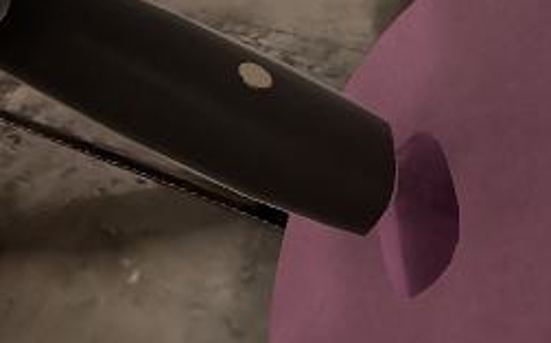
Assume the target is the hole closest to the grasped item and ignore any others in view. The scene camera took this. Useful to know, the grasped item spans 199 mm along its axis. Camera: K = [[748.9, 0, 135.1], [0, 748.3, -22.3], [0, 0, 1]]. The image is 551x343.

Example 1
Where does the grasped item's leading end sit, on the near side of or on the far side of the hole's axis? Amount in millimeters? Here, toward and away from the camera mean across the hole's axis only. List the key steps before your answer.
Leading end at [385, 185], hole at [414, 208]
Gap along the axis ≈ 5.4 mm
Pushed straight in, it lands at [426, 204]
Its miss has a component of 10.1 px to the near side
Scale that way ≈ 4.77 px/mm
Offset = 10.1 / 4.77 = 2.1 mm
Answer: 2.1 mm to the near side
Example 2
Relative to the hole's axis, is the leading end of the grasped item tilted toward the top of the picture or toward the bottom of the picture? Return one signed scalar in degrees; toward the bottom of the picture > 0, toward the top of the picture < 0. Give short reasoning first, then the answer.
Leading end at [385, 185]
30 mm back along its center line: [152, 70]
If it were straight, that would be at [151, 79]
The difference has a component of 9.7 px toward the top of the picture
At about 8.76 px/mm, that's 9.7 / 8.76 = 1.1 mm
Its rear end leans asin(1.1 / 30) = 2° that way, so its leading end points toward the bottom of the picture
Answer: 2
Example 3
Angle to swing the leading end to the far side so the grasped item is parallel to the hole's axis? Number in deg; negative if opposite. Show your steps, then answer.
If it were straight, the grasped item would be seen about 62° from end-on
It's seen about 71° from end-on
Its rear end leans 71 - 62 = 9° to the far side, so its leading end points to the near side
Answer: 9
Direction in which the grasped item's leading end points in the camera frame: [0.90, 0.44, -0.06]
